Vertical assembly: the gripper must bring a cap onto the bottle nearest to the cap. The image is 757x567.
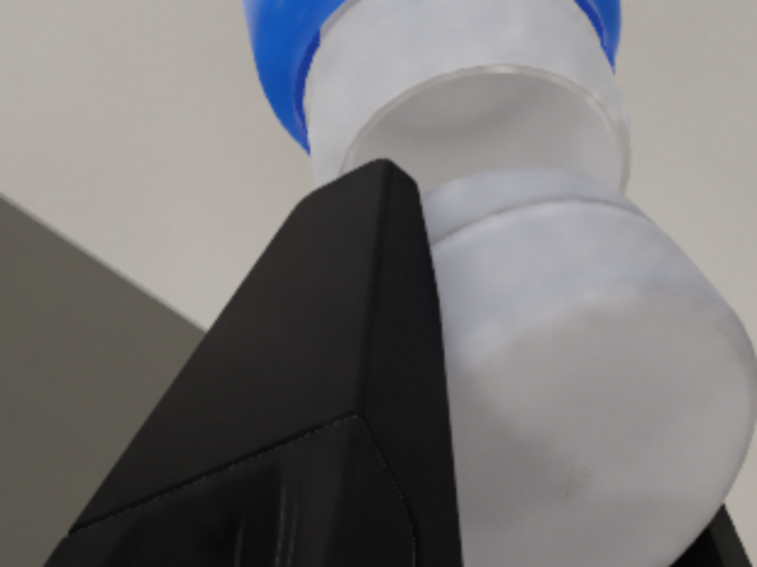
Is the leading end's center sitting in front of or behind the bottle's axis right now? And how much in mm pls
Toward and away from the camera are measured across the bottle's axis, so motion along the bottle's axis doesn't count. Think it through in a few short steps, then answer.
Leading end at (477, 347), bottle at (482, 184)
Gap along the axis ≈ 19.9 mm
Pushed straight on, it lands at (444, 213)
Its miss has a component of 17.8 px away from the viewer
Scale that way ≈ 7.05 px/mm
Offset = 17.8 / 7.05 = 2.5 mm
Final answer: 2.5 mm behind
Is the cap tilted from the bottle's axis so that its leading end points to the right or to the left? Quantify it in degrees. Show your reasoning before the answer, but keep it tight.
Leading end at (477, 347)
20 mm back along its center line: (575, 478)
If it were straight, that would be at (518, 515)
The difference has a component of 64.7 px to the right
At about 11.65 px/mm, that's 64.7 / 11.65 = 5.6 mm
Its back end leans asin(5.6 / 20) = 16° that way, so its leading end points to the left
Final answer: 16° left
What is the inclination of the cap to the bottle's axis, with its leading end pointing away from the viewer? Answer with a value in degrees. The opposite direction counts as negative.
5
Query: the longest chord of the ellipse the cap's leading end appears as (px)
427
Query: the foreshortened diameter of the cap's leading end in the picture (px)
304
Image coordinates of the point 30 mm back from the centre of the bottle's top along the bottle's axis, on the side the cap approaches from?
(541, 396)
